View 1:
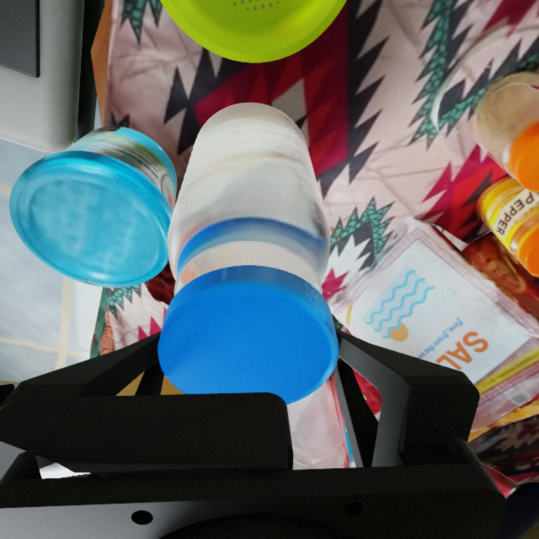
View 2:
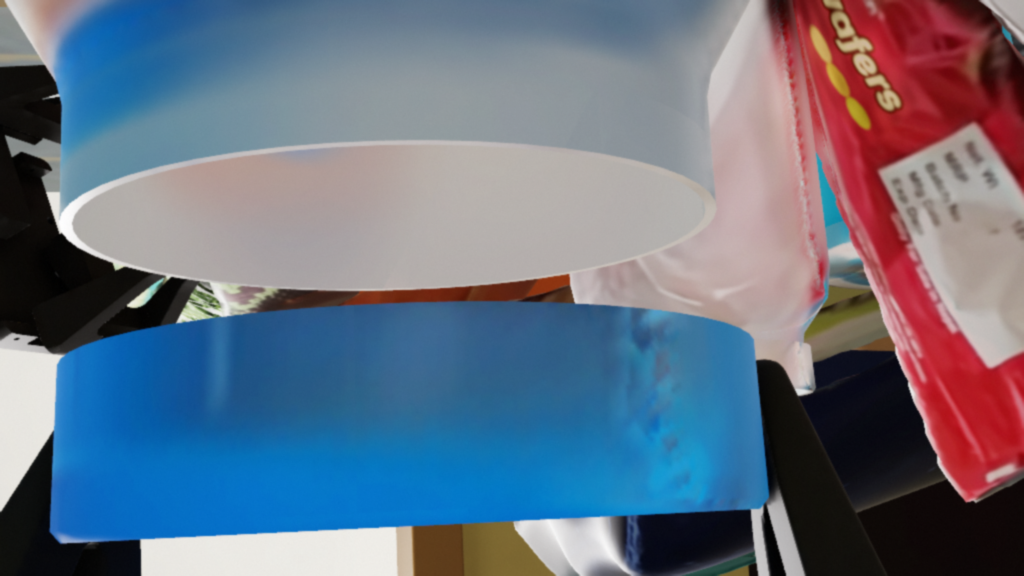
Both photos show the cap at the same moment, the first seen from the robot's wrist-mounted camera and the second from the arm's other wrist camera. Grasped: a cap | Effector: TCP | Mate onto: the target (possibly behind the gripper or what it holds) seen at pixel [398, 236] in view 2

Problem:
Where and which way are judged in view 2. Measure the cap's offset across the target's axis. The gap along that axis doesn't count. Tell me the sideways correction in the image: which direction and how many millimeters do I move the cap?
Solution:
Left, 1.5 mm
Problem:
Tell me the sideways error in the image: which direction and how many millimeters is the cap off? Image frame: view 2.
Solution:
Right, 1.5 mm
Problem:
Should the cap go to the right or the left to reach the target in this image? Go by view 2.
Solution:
The left
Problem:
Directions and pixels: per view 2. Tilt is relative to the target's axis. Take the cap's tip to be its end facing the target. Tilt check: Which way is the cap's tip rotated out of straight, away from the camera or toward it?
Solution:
The tip is rotated 2.5° away from the camera.
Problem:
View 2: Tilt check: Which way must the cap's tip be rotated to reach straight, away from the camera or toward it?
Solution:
The tip must be rotated 2.5° toward the camera.
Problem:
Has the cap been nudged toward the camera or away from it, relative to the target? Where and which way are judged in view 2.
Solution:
Away from it
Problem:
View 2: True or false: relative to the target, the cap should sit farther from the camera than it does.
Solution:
False
